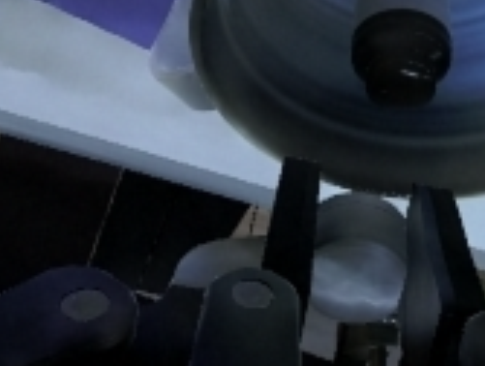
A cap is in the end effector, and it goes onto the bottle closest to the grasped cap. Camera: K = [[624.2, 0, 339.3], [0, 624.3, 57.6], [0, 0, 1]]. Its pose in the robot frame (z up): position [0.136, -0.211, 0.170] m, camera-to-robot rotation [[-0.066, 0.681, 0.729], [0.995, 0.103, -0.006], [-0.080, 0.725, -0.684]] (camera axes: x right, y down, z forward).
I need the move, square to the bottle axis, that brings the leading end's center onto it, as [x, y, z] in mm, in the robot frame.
[-8.4, 7.5, 0.0]

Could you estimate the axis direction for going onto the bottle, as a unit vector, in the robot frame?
[0.00, 0.00, -1.00]

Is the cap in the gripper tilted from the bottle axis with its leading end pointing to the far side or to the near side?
Far side

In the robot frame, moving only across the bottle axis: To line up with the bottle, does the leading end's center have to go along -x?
Yes

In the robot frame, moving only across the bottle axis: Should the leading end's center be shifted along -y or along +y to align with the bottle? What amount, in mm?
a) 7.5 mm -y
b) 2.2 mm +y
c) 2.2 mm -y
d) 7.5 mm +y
d

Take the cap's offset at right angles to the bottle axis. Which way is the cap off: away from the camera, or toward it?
away

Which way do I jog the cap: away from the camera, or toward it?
toward

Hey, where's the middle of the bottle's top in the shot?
(400, 89)

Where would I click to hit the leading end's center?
(355, 233)

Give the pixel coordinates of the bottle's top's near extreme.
(402, 65)

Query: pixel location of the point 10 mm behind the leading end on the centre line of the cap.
(354, 270)

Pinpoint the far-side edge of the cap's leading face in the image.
(355, 273)

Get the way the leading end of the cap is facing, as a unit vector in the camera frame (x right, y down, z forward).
[0.04, -0.43, 0.90]

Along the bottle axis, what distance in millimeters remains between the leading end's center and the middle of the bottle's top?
32.2 mm

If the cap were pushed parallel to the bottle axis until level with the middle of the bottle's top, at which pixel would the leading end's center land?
(364, 109)
